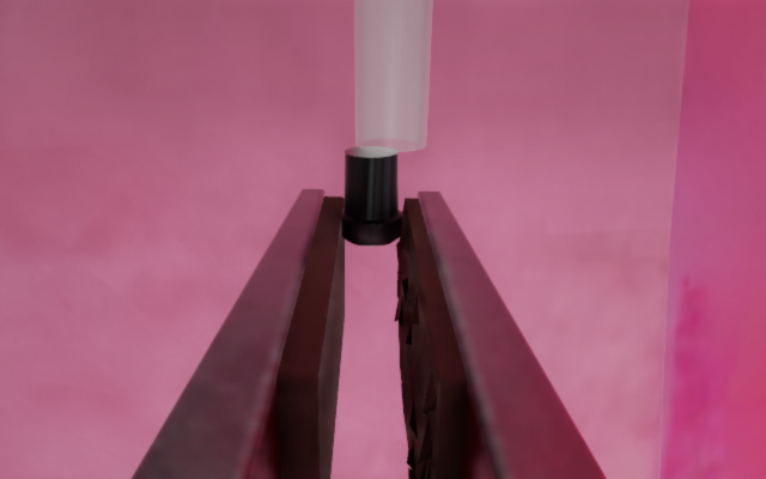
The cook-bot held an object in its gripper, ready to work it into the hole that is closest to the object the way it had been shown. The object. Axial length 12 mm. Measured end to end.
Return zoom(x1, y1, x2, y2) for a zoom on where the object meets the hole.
zoom(250, 80, 450, 280)
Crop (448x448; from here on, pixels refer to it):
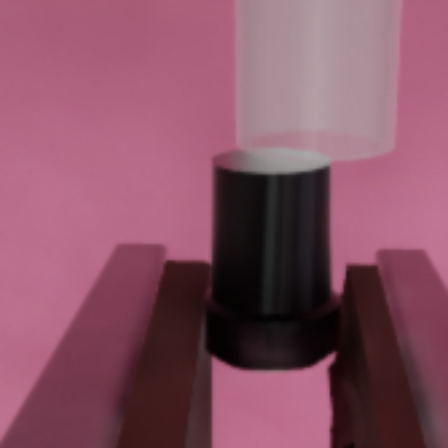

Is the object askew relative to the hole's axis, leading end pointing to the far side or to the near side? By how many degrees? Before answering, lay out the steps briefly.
Leading end at x=271, y=160
10 mm back along its center line: x=271, y=321
If it were straight, that would be at x=270, y=321
The difference has a component of 0.2 px to the near side
At about 5.66 px/mm, that's 0.2 / 5.66 = 0.0 mm
Its back end leans asin(0.0 / 10) = 0° that way
Final answer: 0 degrees

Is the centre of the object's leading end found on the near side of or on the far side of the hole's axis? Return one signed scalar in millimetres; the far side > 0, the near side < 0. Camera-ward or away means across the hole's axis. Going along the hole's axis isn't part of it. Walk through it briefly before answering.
Leading end at x=271, y=160, hole at x=315, y=144
Gap along the axis ≈ 0.4 mm
Pushed straight in, it lands at x=271, y=153
Its miss has a component of 10.0 px to the near side
Scale that way ≈ 3.48 px/mm
Offset = 10.0 / 3.48 = 2.9 mm
Final answer: -2.9
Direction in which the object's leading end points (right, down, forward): [0.01, -0.93, -0.37]
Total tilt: 0 degrees
